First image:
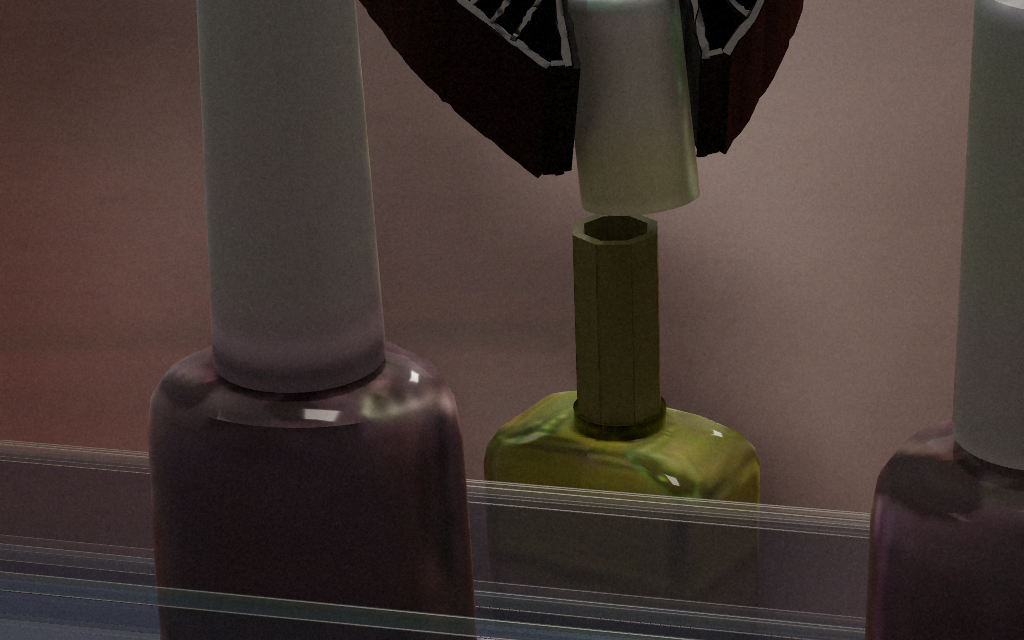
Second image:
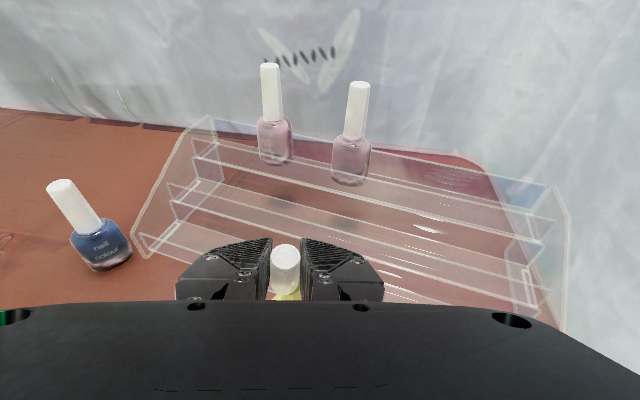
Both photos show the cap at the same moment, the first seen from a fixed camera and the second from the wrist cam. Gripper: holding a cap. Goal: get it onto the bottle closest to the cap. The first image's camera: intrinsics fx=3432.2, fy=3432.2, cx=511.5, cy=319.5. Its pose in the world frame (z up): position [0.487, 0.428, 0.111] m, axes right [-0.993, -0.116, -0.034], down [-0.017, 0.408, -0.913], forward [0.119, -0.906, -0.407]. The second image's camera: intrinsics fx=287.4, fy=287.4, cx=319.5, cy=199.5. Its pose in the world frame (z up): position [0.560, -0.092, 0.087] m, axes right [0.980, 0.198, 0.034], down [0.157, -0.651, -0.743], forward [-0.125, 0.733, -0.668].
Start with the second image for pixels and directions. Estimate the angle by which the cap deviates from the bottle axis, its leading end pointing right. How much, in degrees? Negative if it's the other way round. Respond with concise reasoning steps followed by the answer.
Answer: Leading end at [284, 281]
30 mm back along its center line: [285, 256]
If it were straight, that would be at [281, 250]
The difference has a component of 3.2 px right
At about 1.94 px/mm, that's 3.2 / 1.94 = 1.6 mm
Its back end leans asin(1.6 / 30) = 3° that way, so its leading end points left
So: -3
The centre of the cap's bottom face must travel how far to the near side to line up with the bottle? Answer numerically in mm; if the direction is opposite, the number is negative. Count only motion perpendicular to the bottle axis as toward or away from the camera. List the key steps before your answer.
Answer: The second image: leading end at [284, 281], bottle at [290, 285]
The first image: leading end at [640, 198], bottle at [615, 228]
Let g be the gap along the axis, d the offset away from the second image's camera, and s the offset to the right in the second image
s ≈ -3.4 mm
In the second image it looks 2.6 mm out along the axis: 0.52 g + 0.85 d + 0.02 s = 2.6
In the first image it looks 4.0 mm out along the axis: 0.92 g - 0.37 d - 0.1 s = 4.0
Solving: g = 4.2 mm, d = 0.6 mm
So: 0.6
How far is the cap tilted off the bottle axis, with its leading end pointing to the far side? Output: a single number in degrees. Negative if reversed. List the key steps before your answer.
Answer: Leading end at [284, 281]
30 mm back along its center line: [285, 256]
If it were straight, that would be at [281, 250]
The difference has a component of 5.9 px to the near side
At about 1.54 px/mm, that's 5.9 / 1.54 = 3.8 mm
Its back end leans asin(3.8 / 30) = 7° that way, so its leading end points to the far side
So: 7
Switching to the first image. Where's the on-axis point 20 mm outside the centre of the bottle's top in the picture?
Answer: [612, 90]
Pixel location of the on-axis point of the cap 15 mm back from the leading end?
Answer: [629, 91]
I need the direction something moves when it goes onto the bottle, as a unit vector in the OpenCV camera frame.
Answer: [0.03, 0.91, 0.41]
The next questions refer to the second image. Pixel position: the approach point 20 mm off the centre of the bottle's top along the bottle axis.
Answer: [289, 266]
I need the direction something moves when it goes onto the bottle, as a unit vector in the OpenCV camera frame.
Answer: [-0.03, 0.74, 0.67]
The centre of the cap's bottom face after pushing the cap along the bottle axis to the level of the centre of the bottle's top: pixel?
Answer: [284, 285]
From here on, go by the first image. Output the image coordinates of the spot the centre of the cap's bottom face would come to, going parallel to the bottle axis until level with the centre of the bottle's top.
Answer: [641, 226]
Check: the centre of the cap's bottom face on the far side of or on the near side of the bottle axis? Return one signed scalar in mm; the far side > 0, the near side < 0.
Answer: 0.3
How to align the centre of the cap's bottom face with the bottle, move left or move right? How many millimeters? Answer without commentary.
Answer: 3.5 mm left
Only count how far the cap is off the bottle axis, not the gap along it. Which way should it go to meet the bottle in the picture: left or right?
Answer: Left
